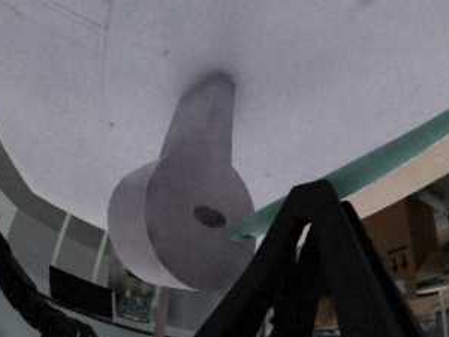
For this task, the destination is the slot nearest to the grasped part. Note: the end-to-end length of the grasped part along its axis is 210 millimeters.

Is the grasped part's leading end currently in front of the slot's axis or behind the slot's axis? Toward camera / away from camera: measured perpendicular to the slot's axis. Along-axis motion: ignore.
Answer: behind
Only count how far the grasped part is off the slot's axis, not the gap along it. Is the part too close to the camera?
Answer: No.
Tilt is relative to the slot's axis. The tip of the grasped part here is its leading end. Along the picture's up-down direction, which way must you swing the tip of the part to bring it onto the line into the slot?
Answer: Upward
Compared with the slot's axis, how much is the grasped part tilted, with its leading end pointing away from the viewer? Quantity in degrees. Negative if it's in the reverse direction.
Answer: -7
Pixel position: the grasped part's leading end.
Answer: (230, 237)
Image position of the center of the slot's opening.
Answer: (210, 217)
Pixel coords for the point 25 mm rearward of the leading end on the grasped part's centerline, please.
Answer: (274, 217)
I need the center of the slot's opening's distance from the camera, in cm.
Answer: 13.0 cm
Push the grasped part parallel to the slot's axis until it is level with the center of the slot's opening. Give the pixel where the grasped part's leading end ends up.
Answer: (220, 238)
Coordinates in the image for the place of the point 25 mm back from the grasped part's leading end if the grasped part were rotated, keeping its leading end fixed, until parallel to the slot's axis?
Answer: (274, 231)
